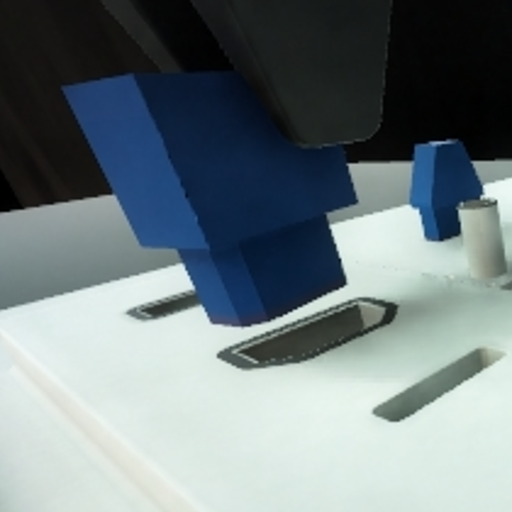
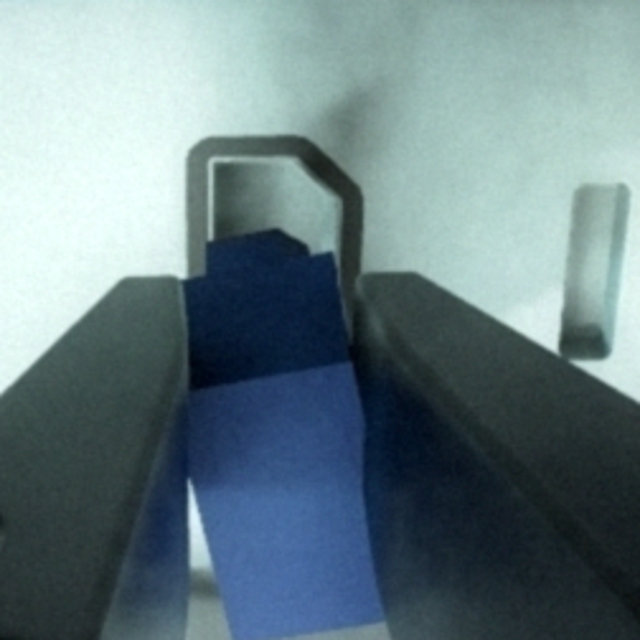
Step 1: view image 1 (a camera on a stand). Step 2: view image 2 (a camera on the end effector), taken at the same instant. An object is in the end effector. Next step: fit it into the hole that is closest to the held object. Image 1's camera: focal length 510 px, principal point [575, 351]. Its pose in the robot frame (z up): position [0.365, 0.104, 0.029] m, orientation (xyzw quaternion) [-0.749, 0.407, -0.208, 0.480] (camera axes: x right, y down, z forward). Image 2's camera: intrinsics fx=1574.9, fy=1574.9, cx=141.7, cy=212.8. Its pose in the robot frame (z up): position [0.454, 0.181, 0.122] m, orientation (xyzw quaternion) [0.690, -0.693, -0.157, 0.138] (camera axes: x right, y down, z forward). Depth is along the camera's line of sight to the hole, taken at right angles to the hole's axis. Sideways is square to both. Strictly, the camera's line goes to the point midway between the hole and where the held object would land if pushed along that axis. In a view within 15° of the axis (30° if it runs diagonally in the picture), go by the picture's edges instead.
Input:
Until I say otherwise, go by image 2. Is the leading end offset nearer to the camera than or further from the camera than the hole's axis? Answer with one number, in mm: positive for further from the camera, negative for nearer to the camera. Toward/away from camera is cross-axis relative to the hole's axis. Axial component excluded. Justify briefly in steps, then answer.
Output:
Image 2: leading end at [274, 321], hole at [273, 263]
Image 1: leading end at [289, 300], hole at [321, 330]
Let g be the gap along the axis, d the offset away from image 2's camera, and s the offset to the right in image 2
s ≈ -0.5 mm
In image 2 it looks 4.7 mm out along the axis: 0.44 g + 0.9 d = 4.7
In image 1 it looks 4.8 mm out along the axis: 0.94 g - 0.17 d - 0.29 s = 4.8
Solving: g = 5.4 mm, d = 2.6 mm
Answer: 2.6
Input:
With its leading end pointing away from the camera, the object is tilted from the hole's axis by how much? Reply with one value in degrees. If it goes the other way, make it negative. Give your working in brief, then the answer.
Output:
If it were straight, the object would be seen about 28° from end-on
It's seen about 29° from end-on
Its back end leans 29 - 28 = 1° further from the camera, so its leading end points nearer to the camera
Answer: -1
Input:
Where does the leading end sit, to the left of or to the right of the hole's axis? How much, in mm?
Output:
0.5 mm left
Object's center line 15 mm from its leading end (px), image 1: [245, 183]
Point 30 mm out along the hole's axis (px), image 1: [241, 92]
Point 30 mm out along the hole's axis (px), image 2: [295, 458]
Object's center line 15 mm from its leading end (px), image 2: [282, 420]
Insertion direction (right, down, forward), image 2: [0.03, -0.41, 0.91]
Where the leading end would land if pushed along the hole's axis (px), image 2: [270, 291]
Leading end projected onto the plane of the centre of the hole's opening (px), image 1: [303, 337]
